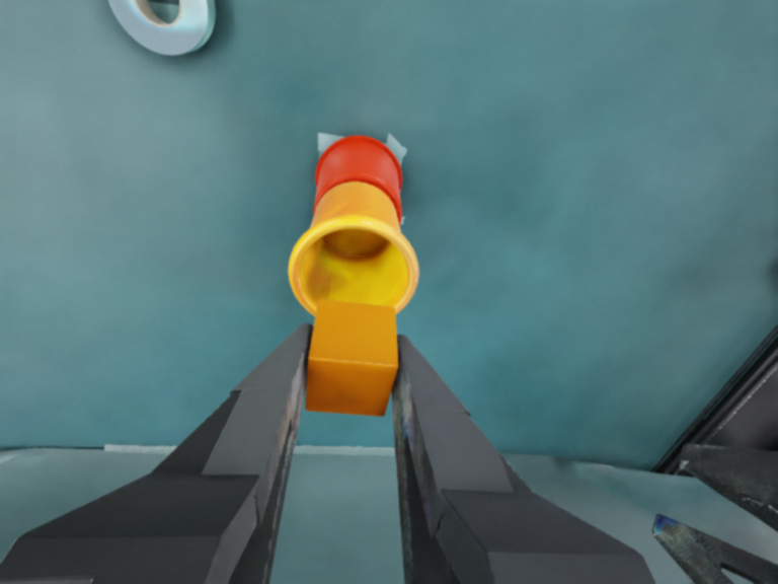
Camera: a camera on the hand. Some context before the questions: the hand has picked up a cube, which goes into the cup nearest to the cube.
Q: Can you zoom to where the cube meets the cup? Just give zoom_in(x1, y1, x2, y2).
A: zoom_in(200, 130, 550, 480)
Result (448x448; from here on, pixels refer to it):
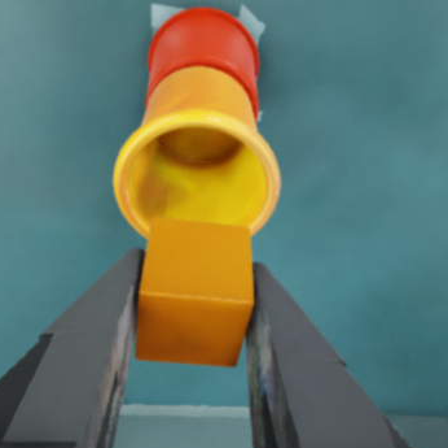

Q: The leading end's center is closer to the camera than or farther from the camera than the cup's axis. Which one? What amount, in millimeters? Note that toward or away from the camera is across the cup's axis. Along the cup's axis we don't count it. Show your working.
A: Leading end at [196, 255], cup at [197, 192]
Gap along the axis ≈ 49.5 mm
Pushed straight in, it lands at [199, 161]
Its miss has a component of 31.0 px closer to the camera
Scale that way ≈ 2.45 px/mm
Offset = 31.0 / 2.45 = 12.7 mm
Answer: Closer, 12.7 mm

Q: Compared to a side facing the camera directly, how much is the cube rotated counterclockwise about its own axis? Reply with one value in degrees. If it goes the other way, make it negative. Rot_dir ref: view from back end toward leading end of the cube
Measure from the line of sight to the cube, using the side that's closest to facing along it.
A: -4

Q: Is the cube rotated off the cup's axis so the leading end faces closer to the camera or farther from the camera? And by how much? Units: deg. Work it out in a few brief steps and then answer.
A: If it were straight, the cube would be seen about 40° from end-on
It's seen about 45° from end-on
Its back end leans 45 - 40 = 5° farther from the camera, so its leading end points closer to the camera
Answer: Closer, 5°

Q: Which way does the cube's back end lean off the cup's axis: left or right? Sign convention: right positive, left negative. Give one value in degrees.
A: -1

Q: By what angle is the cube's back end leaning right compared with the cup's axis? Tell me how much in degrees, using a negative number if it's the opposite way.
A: -1

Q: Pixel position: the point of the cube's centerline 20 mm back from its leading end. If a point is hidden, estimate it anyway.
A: [192, 316]

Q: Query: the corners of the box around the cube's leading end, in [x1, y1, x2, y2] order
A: [146, 214, 250, 290]

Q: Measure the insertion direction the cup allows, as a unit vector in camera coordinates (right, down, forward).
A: [-0.05, -0.57, 0.82]
